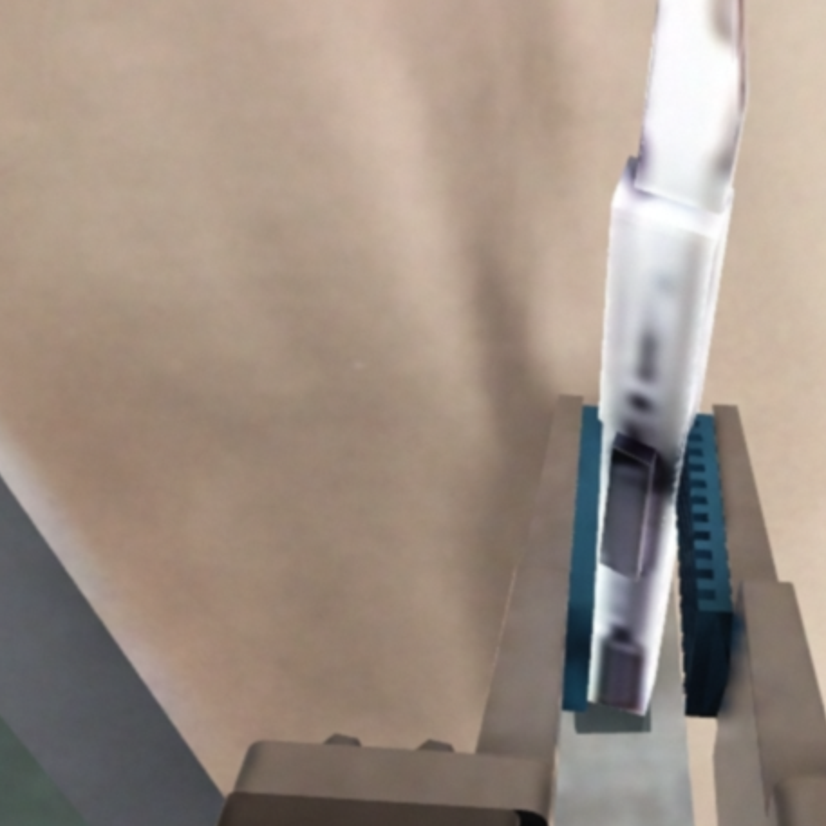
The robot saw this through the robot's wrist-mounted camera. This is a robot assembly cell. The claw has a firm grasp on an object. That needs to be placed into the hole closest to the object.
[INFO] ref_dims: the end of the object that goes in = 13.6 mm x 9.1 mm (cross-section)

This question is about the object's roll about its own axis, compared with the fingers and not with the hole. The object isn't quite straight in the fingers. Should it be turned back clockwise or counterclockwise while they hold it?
It should be turned back counterclockwise, 13 degrees.

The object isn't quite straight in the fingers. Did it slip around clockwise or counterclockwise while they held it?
It slipped around clockwise, 13 degrees.

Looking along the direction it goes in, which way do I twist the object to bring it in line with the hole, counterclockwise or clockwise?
Twist it 17° counterclockwise.
